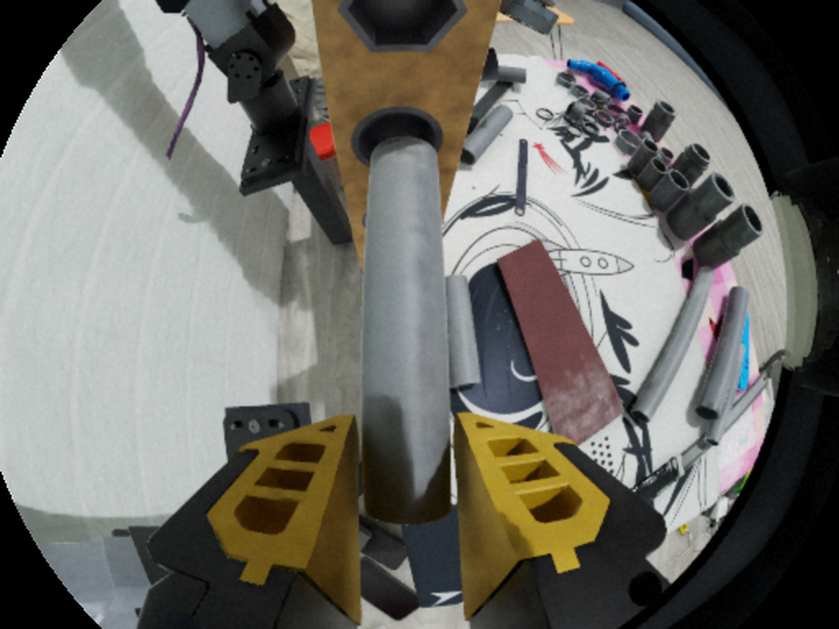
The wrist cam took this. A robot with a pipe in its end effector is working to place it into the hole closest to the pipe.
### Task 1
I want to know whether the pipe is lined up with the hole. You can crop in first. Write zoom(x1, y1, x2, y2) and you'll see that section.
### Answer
zoom(170, 20, 540, 390)
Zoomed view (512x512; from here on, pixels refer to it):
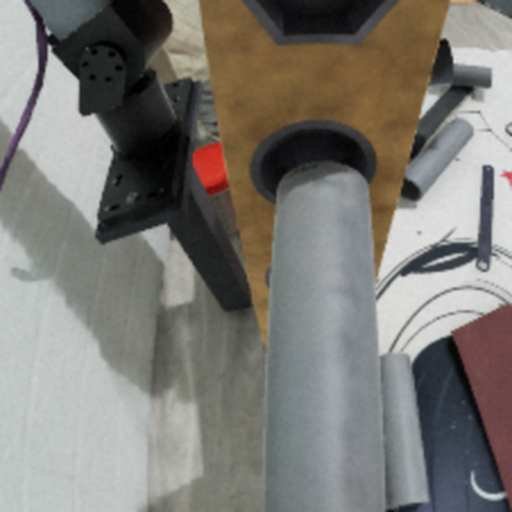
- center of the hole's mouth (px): (313,169)
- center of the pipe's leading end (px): (323,192)
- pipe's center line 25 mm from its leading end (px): (322,261)
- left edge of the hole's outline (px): (260,177)
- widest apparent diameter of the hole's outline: 107 px
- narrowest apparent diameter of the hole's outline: 76 px
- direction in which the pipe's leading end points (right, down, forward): [-0.02, -0.97, 0.25]
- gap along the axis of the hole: 4.8 mm
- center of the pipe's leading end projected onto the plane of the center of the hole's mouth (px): (321,182)

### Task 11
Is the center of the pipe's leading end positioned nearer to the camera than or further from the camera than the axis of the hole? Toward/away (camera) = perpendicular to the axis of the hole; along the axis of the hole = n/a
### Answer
further

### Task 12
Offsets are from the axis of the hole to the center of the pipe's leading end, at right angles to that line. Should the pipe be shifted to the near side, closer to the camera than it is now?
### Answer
Yes

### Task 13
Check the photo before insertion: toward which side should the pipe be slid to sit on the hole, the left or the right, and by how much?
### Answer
The left, 1.9 mm

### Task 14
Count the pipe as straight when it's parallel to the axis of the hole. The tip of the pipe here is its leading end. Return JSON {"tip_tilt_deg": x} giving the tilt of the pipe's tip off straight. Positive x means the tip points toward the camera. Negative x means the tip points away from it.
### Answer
{"tip_tilt_deg": 2}

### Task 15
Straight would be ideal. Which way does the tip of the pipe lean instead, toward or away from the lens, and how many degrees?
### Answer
Toward the lens, 2°

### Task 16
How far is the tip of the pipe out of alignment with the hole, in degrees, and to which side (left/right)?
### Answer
5 degrees, right
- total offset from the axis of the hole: 5.8 mm
